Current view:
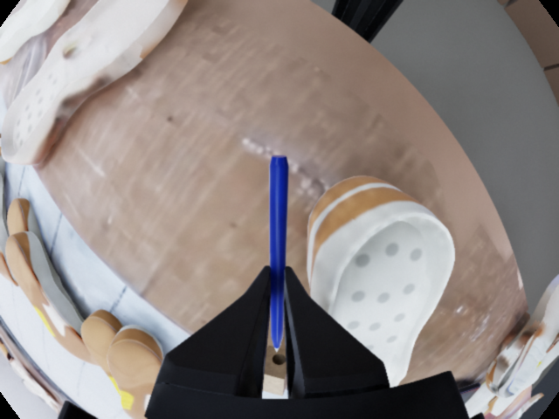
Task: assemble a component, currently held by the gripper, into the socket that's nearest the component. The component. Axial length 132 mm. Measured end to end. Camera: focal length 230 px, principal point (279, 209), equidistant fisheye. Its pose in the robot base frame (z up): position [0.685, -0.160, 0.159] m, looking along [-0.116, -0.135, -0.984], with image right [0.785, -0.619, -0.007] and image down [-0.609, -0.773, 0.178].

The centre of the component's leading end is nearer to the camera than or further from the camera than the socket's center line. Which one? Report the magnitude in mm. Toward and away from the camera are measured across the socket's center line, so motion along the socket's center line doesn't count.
1.5 mm further
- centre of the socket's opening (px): (279, 359)
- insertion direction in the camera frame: [-0.02, 0.91, 0.41]
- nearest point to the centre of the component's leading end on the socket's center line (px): (279, 353)
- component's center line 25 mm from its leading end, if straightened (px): (277, 332)
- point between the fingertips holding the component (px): (277, 274)
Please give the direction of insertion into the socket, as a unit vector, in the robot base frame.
[-0.62, -0.75, -0.24]
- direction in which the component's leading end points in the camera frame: [-0.01, 0.92, 0.39]
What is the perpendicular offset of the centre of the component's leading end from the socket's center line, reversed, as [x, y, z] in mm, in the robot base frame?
[1.1, -1.4, 1.5]
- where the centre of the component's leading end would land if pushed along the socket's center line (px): (276, 357)
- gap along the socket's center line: 9.6 mm
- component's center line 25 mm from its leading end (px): (277, 331)
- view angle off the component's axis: 32 degrees
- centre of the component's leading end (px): (276, 351)
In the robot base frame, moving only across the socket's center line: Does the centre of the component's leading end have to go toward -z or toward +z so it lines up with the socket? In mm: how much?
1.5 mm +z
